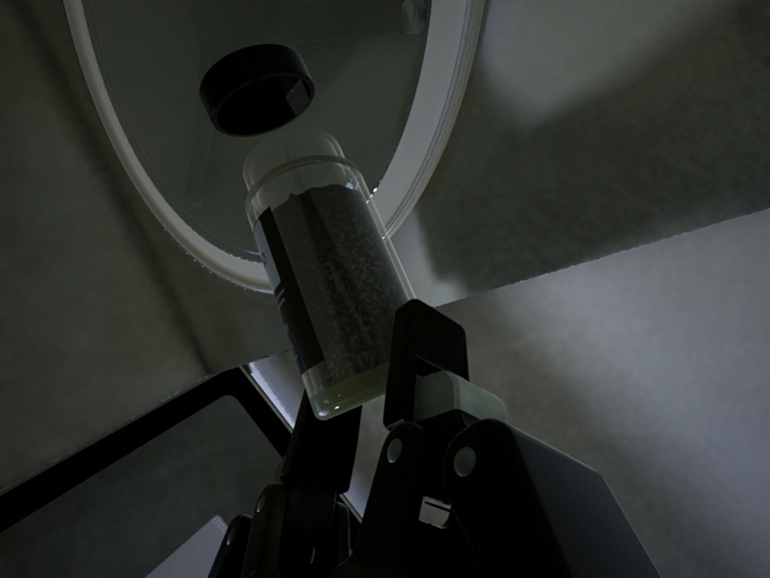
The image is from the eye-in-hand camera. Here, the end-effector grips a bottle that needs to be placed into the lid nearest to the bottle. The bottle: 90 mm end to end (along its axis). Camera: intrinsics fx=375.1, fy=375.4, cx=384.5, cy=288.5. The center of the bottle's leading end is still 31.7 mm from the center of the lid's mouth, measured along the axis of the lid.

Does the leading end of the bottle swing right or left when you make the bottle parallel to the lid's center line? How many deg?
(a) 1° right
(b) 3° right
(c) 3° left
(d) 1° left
c
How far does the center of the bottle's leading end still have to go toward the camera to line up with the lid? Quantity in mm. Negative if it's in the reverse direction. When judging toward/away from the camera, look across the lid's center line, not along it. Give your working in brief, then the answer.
Leading end at (294, 165), lid at (265, 108)
Gap along the axis ≈ 31.7 mm
Pushed straight in, it lands at (257, 86)
Its miss has a component of 22.9 px toward the camera
Scale that way ≈ 1.38 px/mm
Offset = 22.9 / 1.38 = 16.6 mm
Final answer: -16.6
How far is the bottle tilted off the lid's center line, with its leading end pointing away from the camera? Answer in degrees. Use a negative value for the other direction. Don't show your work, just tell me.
18
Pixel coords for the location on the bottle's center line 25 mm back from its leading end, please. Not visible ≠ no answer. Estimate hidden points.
(316, 221)
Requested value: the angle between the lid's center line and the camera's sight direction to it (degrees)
63
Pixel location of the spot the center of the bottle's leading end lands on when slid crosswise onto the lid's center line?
(298, 178)
